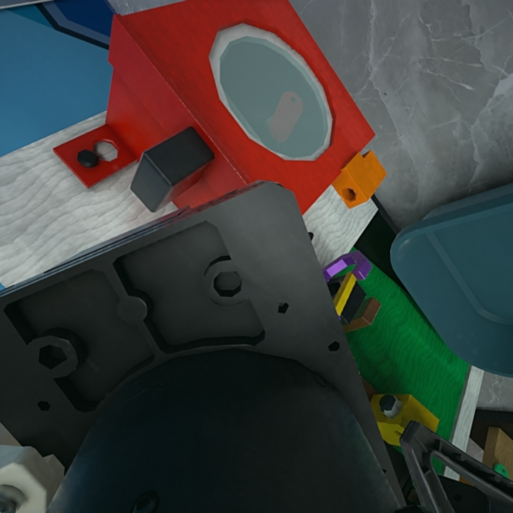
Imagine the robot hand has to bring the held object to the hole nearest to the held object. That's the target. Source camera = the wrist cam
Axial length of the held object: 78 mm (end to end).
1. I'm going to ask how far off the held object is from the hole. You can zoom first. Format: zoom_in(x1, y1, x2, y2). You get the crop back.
zoom_in(280, 160, 380, 260)
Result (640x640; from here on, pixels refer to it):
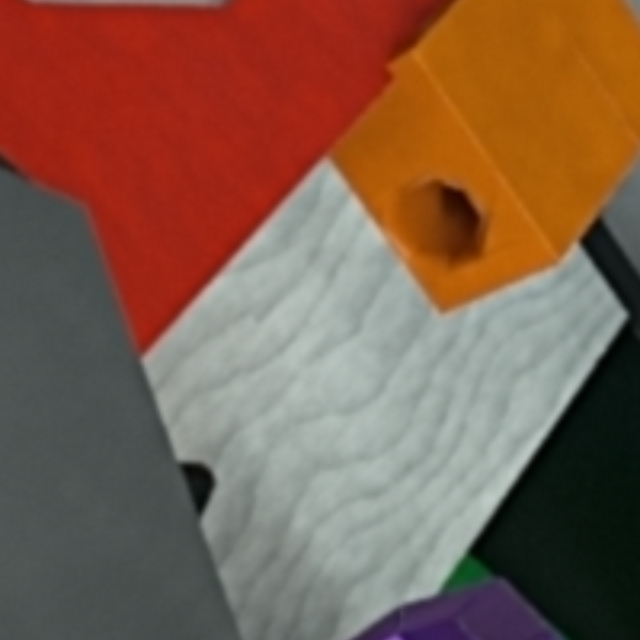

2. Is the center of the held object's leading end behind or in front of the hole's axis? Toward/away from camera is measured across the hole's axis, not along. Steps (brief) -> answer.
Leading end at [205, 475], hole at [435, 224]
Gap along the axis ≈ 46.9 mm
Pushed straight in, it lands at [415, 224]
Its miss has a component of 12.1 px away from the viewer
Scale that way ≈ 7.49 px/mm
Offset = 12.1 / 7.49 = 1.6 mm
=> Behind

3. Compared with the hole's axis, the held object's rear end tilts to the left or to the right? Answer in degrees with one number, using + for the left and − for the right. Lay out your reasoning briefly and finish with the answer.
Leading end at [205, 475]
10 mm back along its center line: [132, 522]
If it were straight, that would be at [153, 538]
The difference has a component of 26.1 px to the left
At about 10.63 px/mm, that's 26.1 / 10.63 = 2.5 mm
Its rear end leans asin(2.5 / 10) = 14° that way, so its leading end points to the right
=> 14
